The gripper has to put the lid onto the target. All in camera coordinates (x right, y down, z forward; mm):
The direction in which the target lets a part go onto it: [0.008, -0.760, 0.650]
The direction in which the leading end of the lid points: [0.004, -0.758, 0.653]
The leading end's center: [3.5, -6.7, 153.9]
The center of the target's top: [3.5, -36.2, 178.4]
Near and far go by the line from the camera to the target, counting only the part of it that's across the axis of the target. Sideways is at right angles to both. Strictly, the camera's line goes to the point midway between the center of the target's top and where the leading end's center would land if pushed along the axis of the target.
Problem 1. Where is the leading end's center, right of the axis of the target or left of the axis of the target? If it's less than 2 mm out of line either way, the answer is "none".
none

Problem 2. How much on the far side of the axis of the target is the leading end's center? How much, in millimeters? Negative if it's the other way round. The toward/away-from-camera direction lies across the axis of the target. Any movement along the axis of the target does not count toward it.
0.6

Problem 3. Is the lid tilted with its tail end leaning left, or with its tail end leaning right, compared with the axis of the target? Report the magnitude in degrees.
0°
